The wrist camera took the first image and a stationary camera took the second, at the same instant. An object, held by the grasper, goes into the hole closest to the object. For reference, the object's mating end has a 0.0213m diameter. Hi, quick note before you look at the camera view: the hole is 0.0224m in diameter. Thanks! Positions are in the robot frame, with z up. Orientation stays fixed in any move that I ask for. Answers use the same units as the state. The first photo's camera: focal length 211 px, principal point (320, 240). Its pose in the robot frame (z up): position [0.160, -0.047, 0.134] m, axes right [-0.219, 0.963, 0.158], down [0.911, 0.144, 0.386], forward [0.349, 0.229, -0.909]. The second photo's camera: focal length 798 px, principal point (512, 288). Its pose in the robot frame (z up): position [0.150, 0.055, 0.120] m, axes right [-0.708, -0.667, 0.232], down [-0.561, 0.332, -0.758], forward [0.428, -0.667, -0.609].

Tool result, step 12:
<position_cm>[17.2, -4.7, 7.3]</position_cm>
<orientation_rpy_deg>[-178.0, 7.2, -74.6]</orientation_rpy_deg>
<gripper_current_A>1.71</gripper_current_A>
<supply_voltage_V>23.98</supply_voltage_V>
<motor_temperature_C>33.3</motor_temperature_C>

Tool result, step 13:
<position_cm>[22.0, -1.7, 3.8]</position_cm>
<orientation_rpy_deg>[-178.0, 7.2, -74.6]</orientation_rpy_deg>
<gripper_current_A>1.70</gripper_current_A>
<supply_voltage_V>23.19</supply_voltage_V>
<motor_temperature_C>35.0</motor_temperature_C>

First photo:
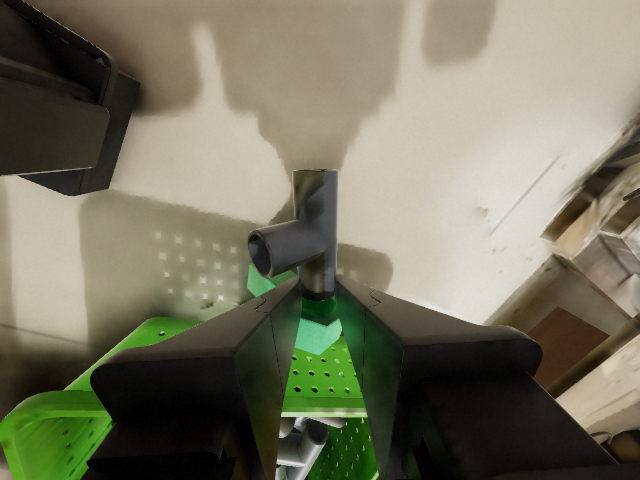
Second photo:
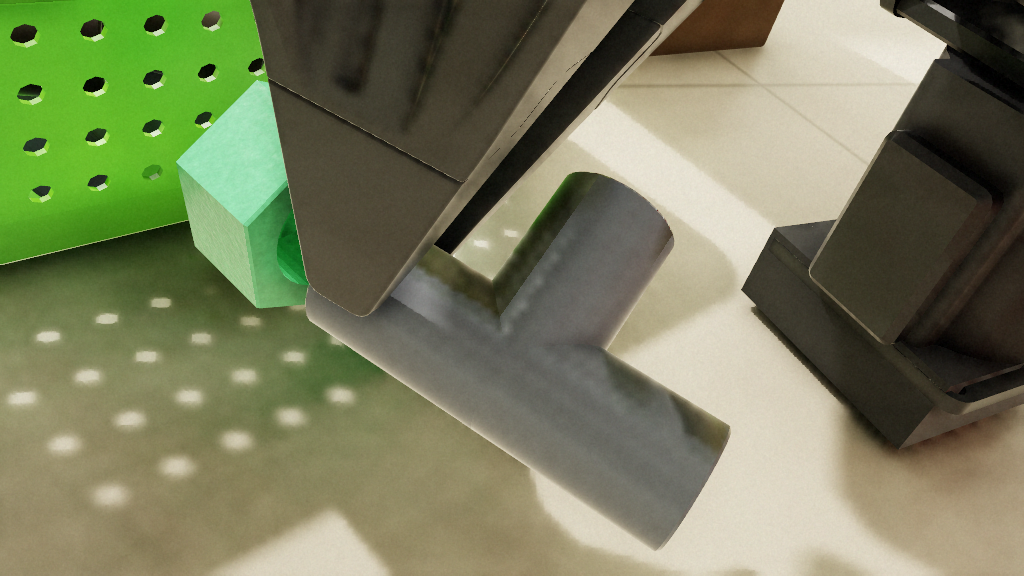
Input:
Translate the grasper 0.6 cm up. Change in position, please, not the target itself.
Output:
[0.0, 0.0, 0.6]
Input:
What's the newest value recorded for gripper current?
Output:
1.70 A
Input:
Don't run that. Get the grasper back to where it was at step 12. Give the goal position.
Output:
[17.2, -4.7, 7.3]
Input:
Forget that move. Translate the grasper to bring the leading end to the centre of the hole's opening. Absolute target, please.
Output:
[22.5, -1.8, 4.3]
